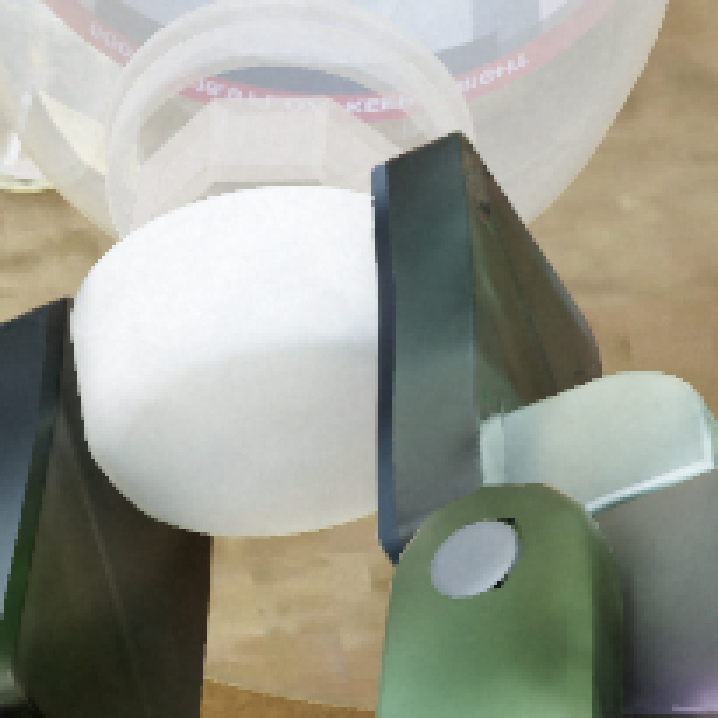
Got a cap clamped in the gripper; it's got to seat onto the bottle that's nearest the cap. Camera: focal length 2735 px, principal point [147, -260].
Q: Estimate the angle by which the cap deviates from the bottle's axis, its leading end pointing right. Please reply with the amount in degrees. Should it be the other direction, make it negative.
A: -12.6
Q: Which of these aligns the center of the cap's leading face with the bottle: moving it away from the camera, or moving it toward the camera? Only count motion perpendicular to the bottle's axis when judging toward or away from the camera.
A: Away
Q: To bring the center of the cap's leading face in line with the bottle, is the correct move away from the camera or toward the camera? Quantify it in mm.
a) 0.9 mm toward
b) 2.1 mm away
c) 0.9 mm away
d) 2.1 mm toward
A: b
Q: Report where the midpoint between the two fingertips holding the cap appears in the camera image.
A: [295, 329]
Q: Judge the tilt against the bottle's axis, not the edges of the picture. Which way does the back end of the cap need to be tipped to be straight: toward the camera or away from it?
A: The back end needs to be tipped toward the camera.
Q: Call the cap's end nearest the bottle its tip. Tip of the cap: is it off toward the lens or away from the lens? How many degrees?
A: Toward the lens, 13.3°
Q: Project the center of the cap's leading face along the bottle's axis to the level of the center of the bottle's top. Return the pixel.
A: [269, 252]
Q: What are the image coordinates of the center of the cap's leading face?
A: [264, 304]
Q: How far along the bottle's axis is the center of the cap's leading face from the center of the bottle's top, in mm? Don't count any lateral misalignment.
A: 5.4 mm
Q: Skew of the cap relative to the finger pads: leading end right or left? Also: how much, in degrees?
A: 0.0°
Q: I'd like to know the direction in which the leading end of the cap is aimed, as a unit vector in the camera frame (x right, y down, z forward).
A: [-0.11, -0.68, 0.72]
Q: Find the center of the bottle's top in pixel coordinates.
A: [274, 276]
